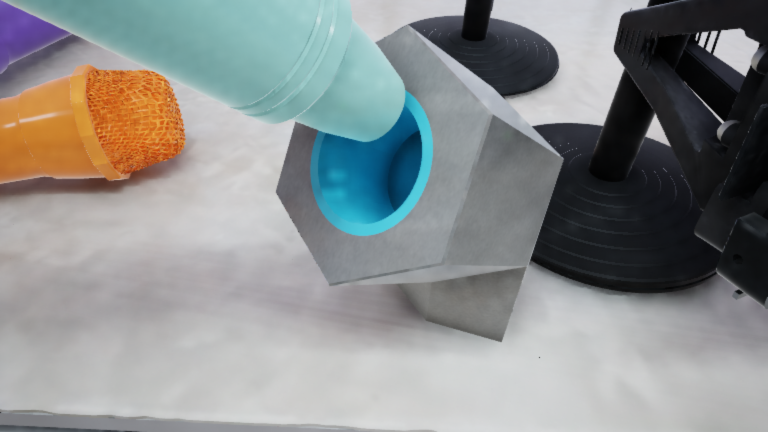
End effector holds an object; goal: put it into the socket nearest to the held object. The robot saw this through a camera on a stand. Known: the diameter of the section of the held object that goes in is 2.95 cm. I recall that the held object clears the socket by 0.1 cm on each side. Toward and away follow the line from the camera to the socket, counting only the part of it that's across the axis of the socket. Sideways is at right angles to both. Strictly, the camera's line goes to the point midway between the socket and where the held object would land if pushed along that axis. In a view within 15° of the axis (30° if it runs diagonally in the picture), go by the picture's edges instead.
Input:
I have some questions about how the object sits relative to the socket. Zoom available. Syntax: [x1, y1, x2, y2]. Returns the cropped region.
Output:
[190, 0, 580, 390]
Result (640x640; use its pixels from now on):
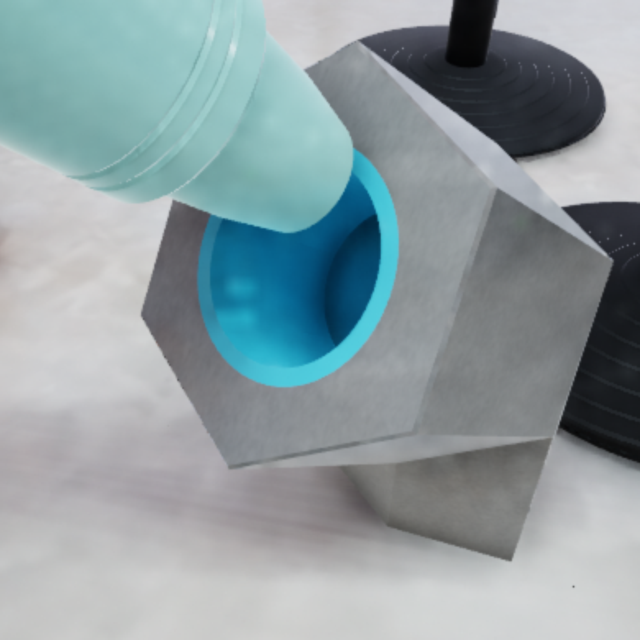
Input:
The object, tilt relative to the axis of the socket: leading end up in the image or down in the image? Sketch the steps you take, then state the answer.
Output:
Leading end at (308, 178)
30 mm back along its center line: (146, 69)
If it were straight, that would be at (147, 106)
The difference has a component of 35.8 px up in the image
At about 9.21 px/mm, that's 35.8 / 9.21 = 3.9 mm
Its rear end leans asin(3.9 / 30) = 7° that way, so its leading end points down in the image
Answer: down
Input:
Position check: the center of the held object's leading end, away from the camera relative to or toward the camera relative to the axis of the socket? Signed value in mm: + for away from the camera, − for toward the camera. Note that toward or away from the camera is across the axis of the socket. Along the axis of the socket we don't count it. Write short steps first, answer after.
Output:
Leading end at (308, 178), socket at (288, 260)
Gap along the axis ≈ 3.0 mm
Pushed straight in, it lands at (320, 183)
Its miss has a component of 4.2 px toward the camera
Scale that way ≈ 5.33 px/mm
Offset = 4.2 / 5.33 = 0.8 mm
Answer: -0.8
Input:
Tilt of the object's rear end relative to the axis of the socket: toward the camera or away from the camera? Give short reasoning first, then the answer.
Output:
Leading end at (308, 178)
30 mm back along its center line: (146, 69)
If it were straight, that would be at (147, 106)
The difference has a component of 14.8 px away from the camera
At about 5.71 px/mm, that's 14.8 / 5.71 = 2.6 mm
Its rear end leans asin(2.6 / 30) = 5° that way, so its leading end points toward the camera
Answer: away
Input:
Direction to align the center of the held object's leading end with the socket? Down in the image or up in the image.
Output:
down
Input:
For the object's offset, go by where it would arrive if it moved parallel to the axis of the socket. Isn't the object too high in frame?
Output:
Yes
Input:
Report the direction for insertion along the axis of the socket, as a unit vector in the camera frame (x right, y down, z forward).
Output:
[0.59, 0.09, 0.81]
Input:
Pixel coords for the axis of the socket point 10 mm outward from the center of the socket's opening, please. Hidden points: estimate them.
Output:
(243, 247)
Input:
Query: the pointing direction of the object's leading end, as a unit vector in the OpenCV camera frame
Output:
[0.60, 0.24, 0.77]
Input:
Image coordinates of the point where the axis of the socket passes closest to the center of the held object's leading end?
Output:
(276, 257)
